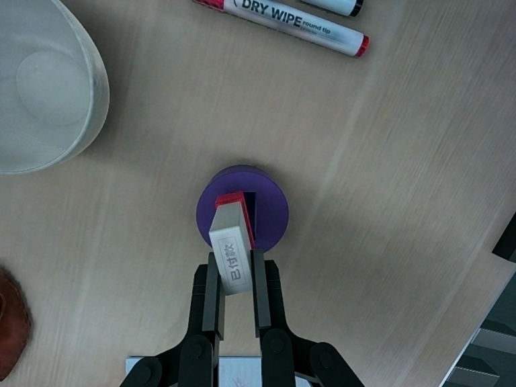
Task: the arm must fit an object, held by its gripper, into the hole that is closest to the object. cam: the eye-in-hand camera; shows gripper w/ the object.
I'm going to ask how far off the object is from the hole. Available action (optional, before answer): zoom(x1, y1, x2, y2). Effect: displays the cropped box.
zoom(160, 170, 320, 330)
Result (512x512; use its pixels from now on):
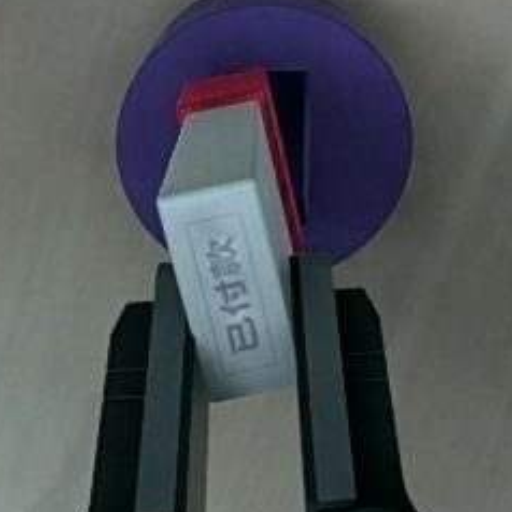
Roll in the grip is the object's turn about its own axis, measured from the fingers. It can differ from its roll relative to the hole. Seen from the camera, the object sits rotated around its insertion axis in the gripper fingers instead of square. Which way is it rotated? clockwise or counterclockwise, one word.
counterclockwise
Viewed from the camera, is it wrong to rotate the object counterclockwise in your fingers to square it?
Yes
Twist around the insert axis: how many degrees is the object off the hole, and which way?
12.1°, counterclockwise
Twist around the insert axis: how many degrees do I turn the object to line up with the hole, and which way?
12.1°, clockwise
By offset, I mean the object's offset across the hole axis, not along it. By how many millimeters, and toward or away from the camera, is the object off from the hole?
4.5 mm toward the camera.
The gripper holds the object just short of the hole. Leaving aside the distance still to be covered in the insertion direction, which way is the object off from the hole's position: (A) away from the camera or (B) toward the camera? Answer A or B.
B
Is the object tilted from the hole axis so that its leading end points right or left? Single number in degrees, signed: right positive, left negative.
0.7
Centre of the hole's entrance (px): [266, 150]
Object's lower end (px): [243, 152]
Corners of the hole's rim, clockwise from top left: [222, 71], [309, 71], [308, 224], [225, 226]
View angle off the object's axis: 18.5°
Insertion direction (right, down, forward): [-0.08, -0.25, 0.97]
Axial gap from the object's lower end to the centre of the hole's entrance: 13.9 mm
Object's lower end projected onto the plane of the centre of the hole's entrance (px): [244, 133]
